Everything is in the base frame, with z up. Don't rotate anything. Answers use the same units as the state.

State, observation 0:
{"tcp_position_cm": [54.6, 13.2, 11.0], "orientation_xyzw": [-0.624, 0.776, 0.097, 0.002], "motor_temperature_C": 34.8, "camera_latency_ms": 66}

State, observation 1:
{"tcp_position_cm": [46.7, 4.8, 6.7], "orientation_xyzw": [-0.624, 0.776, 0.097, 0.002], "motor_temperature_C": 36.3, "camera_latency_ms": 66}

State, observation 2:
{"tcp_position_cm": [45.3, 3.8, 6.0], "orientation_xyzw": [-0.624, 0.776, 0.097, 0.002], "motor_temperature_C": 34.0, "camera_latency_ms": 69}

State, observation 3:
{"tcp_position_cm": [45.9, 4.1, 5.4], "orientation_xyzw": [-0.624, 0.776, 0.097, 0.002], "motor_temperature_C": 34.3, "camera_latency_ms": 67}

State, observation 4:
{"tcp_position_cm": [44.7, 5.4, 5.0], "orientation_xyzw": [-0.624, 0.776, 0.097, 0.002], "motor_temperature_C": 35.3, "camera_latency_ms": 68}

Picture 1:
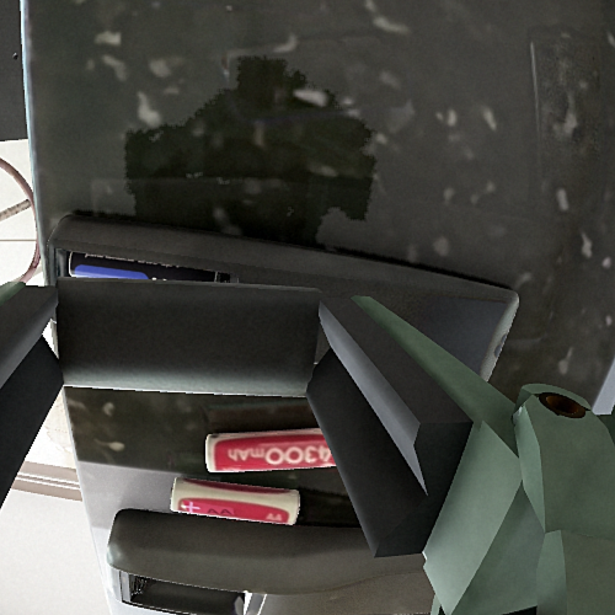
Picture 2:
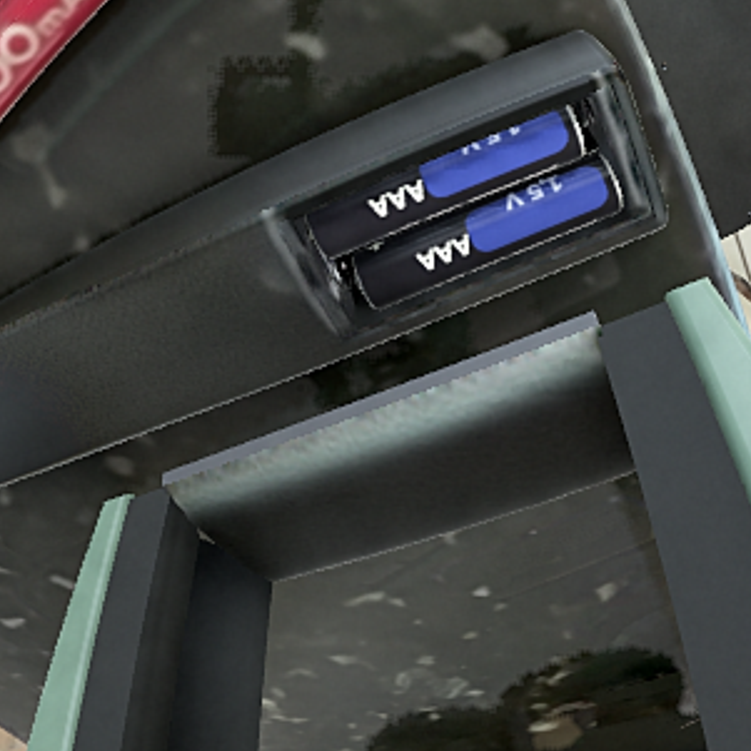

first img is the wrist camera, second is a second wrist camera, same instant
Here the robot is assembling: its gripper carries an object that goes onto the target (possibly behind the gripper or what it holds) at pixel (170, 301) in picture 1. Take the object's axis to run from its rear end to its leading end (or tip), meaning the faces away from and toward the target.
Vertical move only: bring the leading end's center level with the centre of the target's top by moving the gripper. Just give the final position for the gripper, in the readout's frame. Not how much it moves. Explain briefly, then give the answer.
Now at [44.7, 5.4, 5.0]
Move by [0.0, 0.0, -3.6]
x: 44.7 + 0.0 = 44.7
y: 5.4 + 0.0 = 5.4
z: 5.0 - 3.6 = 1.4
=> [44.7, 5.4, 1.4]
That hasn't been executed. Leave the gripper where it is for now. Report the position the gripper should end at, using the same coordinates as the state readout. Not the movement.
[44.7, 5.4, 5.0]
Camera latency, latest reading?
68 ms
